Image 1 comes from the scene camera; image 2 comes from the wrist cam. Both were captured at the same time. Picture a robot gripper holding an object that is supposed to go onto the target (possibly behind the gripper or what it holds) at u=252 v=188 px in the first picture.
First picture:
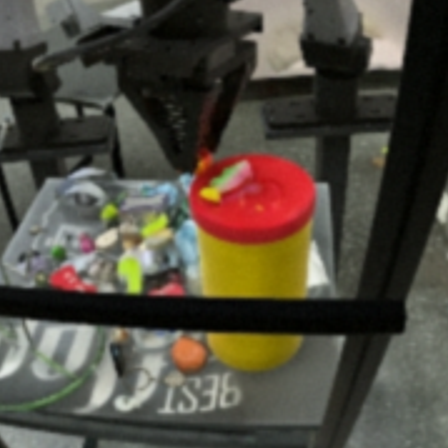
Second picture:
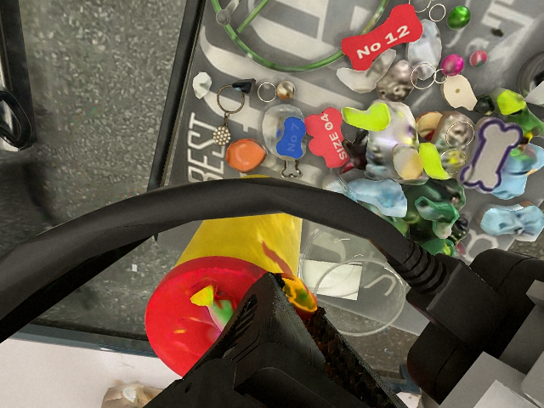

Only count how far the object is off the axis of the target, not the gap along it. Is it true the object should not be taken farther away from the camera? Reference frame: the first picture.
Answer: Yes

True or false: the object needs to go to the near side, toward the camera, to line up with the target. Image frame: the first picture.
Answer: True

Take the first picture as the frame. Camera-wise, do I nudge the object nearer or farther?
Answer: nearer

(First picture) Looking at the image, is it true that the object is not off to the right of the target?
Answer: Yes

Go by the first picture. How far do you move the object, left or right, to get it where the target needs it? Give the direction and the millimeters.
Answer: 40 mm right
